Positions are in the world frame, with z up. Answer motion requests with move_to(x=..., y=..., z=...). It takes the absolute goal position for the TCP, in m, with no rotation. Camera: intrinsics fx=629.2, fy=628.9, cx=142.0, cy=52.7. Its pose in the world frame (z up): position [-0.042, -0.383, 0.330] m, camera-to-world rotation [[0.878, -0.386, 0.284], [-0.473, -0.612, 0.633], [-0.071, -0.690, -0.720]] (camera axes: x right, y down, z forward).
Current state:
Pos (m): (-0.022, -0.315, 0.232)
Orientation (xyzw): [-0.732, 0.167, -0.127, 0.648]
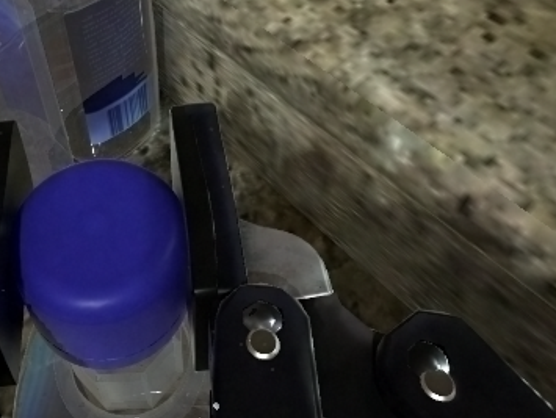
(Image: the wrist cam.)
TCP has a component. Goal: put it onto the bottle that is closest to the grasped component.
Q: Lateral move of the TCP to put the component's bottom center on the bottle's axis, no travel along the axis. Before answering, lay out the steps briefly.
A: Now at (-0.022, -0.315, 0.232)
Move by (0.000, -0.002, 0.000)
x: -0.022 + 0.000 = -0.022
y: -0.315 - 0.002 = -0.317
z: 0.232 + 0.000 = 0.232
So: move_to(x=-0.022, y=-0.317, z=0.232)
